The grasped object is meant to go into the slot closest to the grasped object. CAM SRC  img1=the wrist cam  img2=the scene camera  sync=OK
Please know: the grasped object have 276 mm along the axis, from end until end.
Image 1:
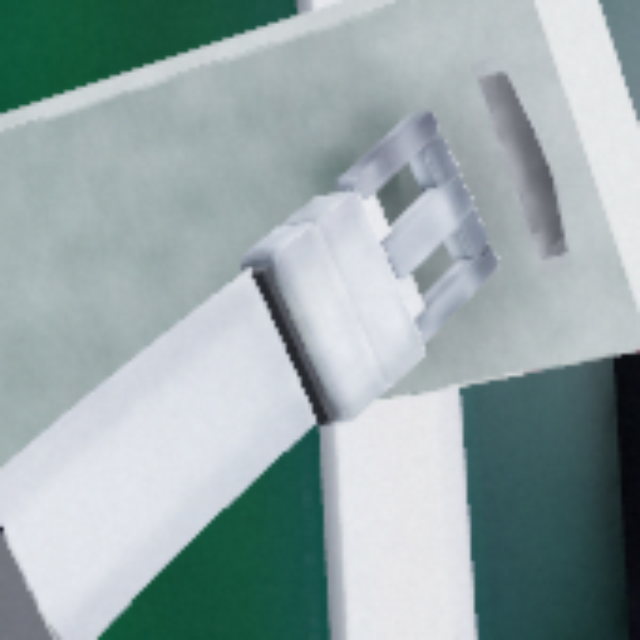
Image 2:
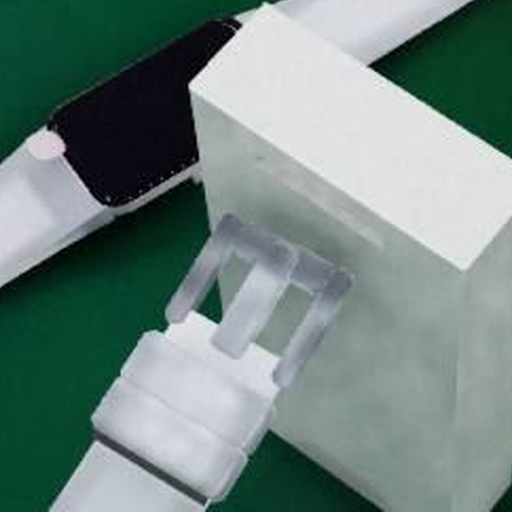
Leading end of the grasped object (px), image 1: [464, 188]
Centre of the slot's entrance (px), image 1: [528, 165]
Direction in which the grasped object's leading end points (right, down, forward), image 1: [0.61, -0.52, 0.60]
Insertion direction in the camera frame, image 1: [0.49, -0.44, 0.76]
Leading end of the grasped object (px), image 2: [294, 241]
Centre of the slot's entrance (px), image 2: [316, 197]
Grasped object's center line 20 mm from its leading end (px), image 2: [213, 364]
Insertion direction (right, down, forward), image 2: [0.62, -0.69, 0.38]
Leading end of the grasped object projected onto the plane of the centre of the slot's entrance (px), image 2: [315, 217]
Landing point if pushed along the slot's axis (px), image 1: [478, 174]

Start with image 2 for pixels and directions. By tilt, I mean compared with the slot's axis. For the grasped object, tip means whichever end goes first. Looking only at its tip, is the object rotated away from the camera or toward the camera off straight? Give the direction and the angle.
Toward the camera, 10°

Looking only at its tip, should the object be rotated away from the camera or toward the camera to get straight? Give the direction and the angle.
Away from the camera, 10°

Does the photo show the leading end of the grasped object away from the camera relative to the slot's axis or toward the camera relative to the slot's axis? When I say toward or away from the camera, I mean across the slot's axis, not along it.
Away

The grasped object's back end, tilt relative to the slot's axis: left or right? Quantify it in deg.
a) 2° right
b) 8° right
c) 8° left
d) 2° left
b

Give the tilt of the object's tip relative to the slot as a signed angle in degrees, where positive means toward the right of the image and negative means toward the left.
-8°
